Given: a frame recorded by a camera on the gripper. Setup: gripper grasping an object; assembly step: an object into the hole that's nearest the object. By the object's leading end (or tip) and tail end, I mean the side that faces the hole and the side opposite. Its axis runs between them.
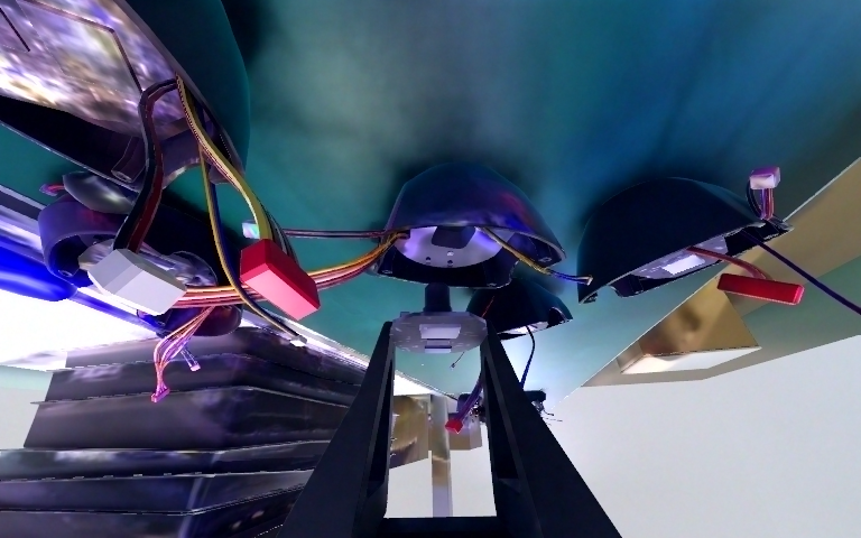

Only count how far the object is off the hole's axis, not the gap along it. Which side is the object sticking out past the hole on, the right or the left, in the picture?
left
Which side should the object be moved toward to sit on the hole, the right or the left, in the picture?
right
